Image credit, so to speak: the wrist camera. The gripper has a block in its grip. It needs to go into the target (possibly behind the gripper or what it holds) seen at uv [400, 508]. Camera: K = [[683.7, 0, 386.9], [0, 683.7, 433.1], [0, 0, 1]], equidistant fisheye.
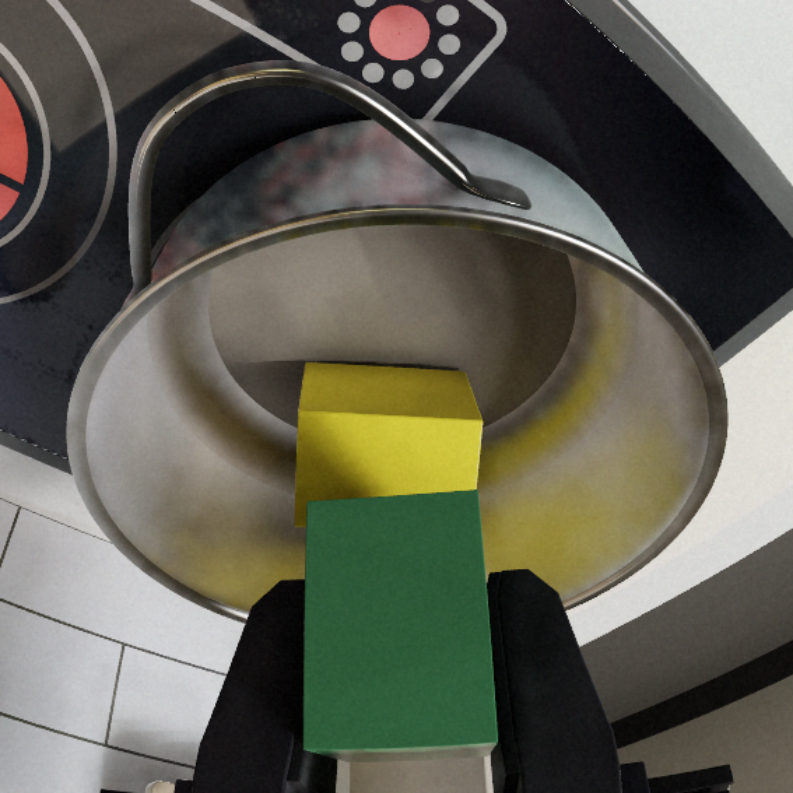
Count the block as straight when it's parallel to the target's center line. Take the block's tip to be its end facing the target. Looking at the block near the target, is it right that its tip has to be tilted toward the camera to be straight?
No
